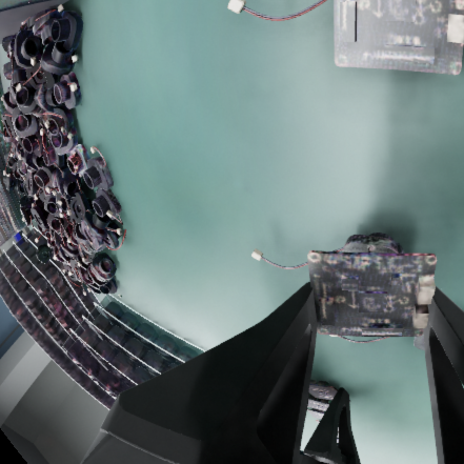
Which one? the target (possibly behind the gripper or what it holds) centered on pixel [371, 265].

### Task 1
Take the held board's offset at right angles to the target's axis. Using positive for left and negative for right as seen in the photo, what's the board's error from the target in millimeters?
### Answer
-3.1 mm

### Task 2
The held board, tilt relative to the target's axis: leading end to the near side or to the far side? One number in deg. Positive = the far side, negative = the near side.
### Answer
8

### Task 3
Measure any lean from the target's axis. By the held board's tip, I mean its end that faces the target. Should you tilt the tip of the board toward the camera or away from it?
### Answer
toward

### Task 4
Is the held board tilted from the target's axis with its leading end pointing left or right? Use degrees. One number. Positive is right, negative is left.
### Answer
-11

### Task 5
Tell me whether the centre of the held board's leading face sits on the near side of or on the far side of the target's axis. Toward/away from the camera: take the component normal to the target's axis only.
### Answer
Near side

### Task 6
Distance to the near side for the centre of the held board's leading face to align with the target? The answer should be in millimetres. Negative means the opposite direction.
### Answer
-14.9
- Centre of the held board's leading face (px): (371,297)
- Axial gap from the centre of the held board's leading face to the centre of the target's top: 28.2 mm
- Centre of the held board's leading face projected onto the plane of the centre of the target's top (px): (386,243)
